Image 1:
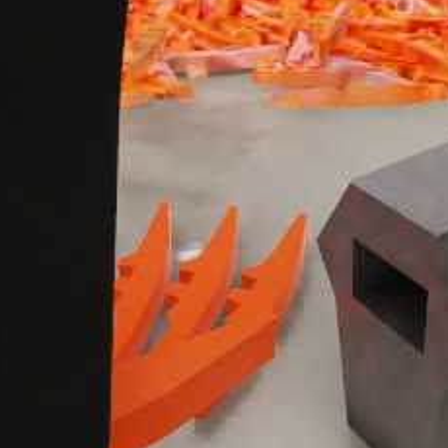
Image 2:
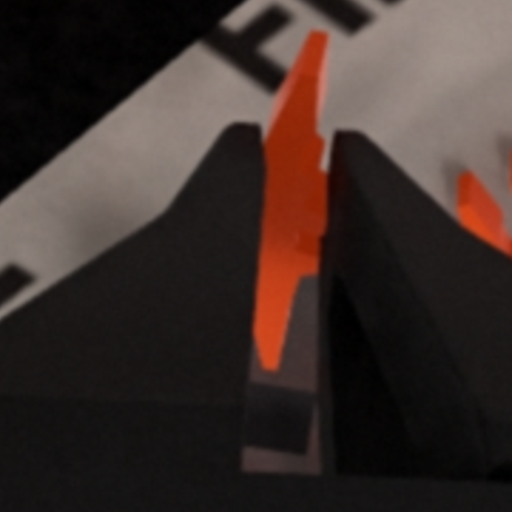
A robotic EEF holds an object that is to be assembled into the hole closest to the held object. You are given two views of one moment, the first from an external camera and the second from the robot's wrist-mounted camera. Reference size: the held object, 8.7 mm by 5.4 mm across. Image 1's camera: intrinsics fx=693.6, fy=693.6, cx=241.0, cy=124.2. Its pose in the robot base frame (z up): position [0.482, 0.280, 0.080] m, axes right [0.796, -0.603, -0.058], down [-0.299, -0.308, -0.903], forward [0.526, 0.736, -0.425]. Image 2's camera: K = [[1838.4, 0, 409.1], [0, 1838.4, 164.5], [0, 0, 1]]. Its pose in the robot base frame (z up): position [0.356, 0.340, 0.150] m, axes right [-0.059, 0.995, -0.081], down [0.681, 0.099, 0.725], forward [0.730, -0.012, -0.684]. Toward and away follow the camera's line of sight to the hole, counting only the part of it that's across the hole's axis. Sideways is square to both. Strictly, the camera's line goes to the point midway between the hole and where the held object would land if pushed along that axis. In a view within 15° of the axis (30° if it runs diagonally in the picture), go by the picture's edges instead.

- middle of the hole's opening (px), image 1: [387, 294]
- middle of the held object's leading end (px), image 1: [272, 333]
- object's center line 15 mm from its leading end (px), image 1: [141, 389]
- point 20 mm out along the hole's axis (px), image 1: [240, 367]
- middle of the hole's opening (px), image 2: [259, 415]
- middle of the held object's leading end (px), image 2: [273, 348]
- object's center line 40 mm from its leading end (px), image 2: [312, 112]
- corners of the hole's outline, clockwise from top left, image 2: [212, 375], [316, 392], [307, 456], [199, 439]
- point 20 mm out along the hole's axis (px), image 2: [276, 309]
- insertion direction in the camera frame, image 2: [-0.15, 0.67, 0.73]
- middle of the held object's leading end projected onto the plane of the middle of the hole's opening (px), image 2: [259, 430]
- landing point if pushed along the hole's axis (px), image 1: [385, 278]
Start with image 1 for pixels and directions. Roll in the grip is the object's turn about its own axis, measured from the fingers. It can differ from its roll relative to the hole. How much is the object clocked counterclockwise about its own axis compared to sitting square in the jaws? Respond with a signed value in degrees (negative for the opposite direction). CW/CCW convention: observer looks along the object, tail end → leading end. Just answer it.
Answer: -10
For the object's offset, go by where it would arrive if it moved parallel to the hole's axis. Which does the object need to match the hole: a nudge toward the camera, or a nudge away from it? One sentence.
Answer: It needs a nudge away from the camera.
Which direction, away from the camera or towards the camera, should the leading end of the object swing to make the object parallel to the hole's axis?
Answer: towards
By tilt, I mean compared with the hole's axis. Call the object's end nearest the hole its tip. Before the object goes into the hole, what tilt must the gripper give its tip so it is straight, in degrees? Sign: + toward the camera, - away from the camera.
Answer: +3°
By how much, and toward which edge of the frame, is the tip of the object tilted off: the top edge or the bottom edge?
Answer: 3° toward the bottom edge
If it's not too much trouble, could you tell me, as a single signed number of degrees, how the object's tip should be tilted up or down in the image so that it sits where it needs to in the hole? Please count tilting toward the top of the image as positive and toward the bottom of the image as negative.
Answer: +3°
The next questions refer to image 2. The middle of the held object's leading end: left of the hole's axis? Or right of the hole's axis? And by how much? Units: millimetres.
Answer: right, 0.3 mm
